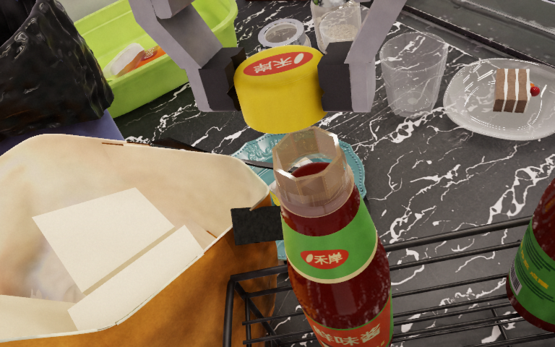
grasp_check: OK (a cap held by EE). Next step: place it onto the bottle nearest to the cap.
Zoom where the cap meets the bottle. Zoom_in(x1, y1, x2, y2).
zoom_in(190, 50, 390, 250)
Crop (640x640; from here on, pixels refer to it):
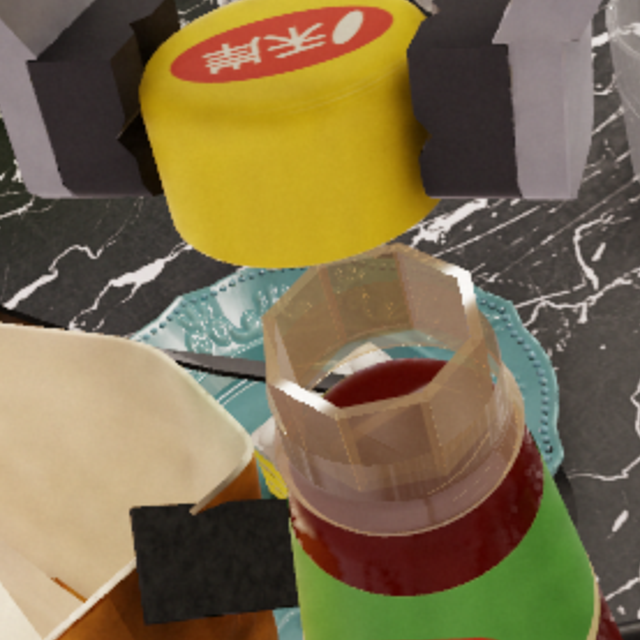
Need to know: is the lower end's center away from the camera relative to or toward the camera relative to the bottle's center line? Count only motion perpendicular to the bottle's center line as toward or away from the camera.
away
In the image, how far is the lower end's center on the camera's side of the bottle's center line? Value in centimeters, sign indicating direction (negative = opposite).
-1.18
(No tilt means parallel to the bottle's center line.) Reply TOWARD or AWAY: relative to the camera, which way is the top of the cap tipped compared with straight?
AWAY
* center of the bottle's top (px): [369, 326]
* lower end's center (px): [310, 185]
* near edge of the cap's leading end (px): [334, 263]
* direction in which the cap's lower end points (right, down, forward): [0.19, 0.75, 0.64]
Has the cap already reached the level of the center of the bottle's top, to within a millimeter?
no
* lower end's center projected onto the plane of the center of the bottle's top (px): [332, 259]
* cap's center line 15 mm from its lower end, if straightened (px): [279, 77]
